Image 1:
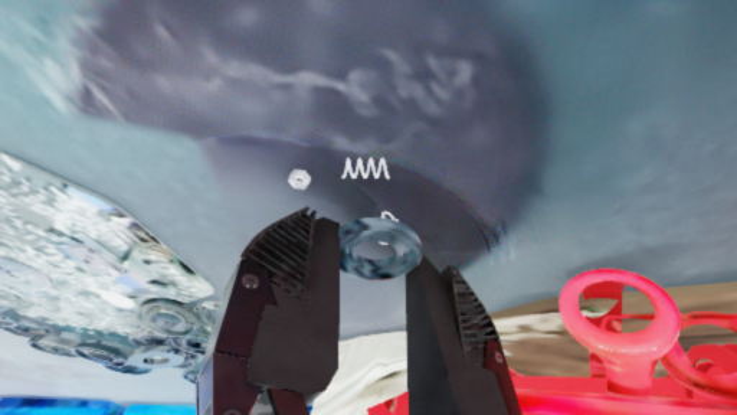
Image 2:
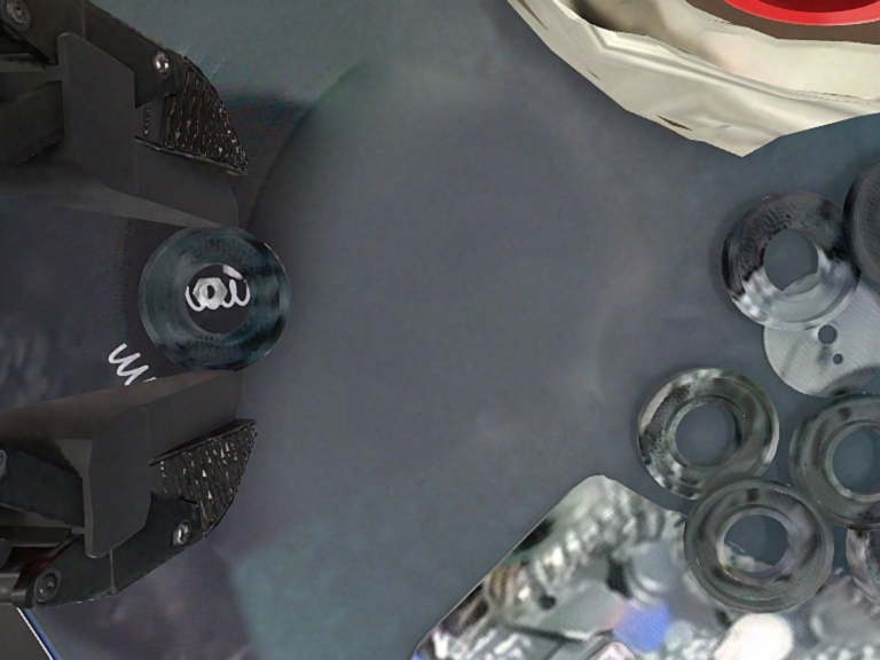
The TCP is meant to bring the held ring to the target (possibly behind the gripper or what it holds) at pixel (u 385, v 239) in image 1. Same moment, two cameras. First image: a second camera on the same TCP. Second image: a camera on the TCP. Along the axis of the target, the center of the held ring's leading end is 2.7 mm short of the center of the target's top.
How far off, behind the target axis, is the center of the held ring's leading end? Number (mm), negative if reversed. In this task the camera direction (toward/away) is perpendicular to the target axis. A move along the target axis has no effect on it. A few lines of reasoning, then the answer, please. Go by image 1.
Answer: Image 1: leading end at (375, 247), target at (385, 239)
Image 2: leading end at (220, 299), target at (207, 291)
Let g be the gap along the axis, d the offset away from image 1's camera, and s the offset to the right in image 1
s ≈ -5.1 mm
In image 1 it looks 4.0 mm out along the axis: 0.78 g + 0.62 d + 0.01 s = 4.0
In image 2 it looks -4.1 mm out along the axis: 0.38 g - 0.76 d + 0.52 s = -4.1
Solving: g = 2.6 mm, d = 3.2 mm
So: +3.2
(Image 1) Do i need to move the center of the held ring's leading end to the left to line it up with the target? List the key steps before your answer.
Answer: Leading end at (375, 247), target at (385, 239)
Gap along the axis ≈ 2.7 mm
Pushed straight on, it lands at (375, 243)
Its miss has a component of 9.7 px to the left
Scale that way ≈ 1.9 px/mm
Offset = 9.7 / 1.9 = 5.1 mm
So: no
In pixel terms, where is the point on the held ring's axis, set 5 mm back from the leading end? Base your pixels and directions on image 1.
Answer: (375, 255)
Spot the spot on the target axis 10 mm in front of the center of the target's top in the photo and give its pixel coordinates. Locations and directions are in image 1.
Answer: (385, 255)
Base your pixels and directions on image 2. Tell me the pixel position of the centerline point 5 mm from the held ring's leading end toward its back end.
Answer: (214, 299)
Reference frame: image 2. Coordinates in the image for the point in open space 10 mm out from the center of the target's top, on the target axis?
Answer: (194, 290)
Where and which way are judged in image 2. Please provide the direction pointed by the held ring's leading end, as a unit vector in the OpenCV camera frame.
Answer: [0.00, -0.04, 1.00]
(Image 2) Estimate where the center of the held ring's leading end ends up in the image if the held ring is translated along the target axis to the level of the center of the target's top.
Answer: (223, 299)
